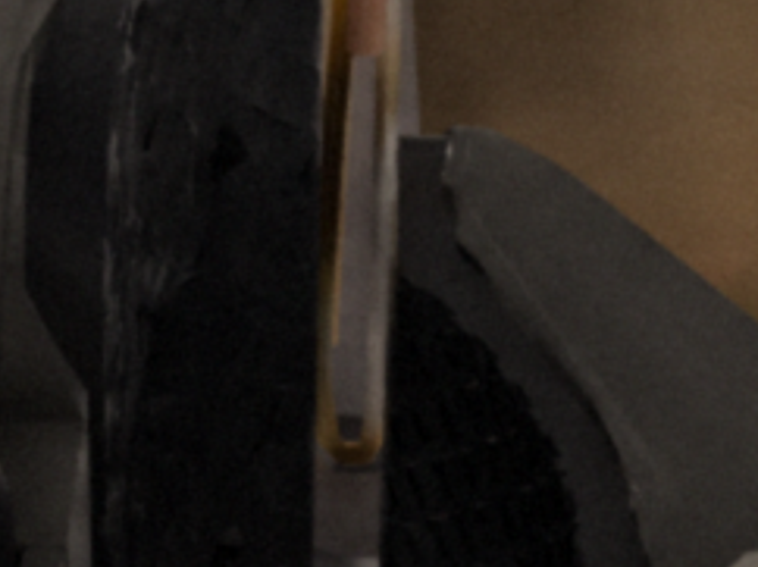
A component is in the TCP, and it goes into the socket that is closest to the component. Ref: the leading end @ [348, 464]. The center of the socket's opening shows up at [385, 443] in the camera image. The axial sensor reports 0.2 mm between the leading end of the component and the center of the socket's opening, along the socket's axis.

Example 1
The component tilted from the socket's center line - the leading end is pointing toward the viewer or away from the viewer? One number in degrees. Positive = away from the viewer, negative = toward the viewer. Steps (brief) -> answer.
Leading end at [348, 464]
20 mm back along its center line: [364, 117]
If it were straight, that would be at [366, 149]
The difference has a component of 34.9 px away from the viewer
At about 12.91 px/mm, that's 34.9 / 12.91 = 2.7 mm
Its back end leans asin(2.7 / 20) = 8° that way, so its leading end points toward the viewer
=> -8

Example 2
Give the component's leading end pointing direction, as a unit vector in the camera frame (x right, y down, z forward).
[-0.07, 0.92, 0.37]

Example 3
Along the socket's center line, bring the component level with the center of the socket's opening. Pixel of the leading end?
[348, 467]
